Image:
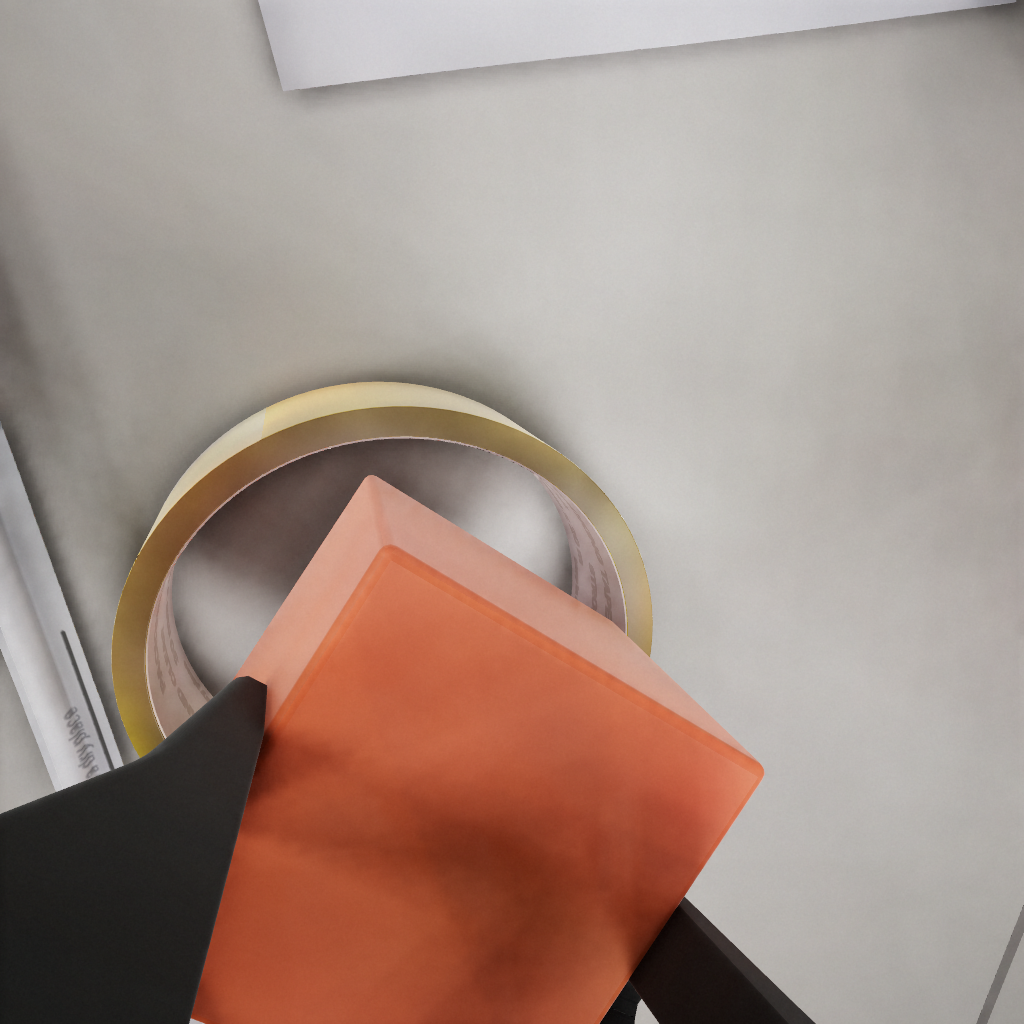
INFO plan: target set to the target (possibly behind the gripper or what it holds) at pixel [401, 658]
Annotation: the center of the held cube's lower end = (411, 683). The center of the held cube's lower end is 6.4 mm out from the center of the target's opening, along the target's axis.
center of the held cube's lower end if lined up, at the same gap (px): (405, 676)
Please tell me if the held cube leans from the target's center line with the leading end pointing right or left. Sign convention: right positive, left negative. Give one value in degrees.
1
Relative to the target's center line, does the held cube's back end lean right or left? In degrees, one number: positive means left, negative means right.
1
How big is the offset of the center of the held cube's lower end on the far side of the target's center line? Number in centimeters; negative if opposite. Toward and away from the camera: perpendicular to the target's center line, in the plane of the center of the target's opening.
0.1
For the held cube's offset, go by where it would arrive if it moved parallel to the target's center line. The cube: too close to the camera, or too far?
Too far
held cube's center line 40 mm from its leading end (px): (440, 822)
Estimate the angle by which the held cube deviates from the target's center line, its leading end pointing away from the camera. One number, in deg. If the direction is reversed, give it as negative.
6
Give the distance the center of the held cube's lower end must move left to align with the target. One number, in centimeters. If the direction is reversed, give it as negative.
0.1
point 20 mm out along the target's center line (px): (416, 721)
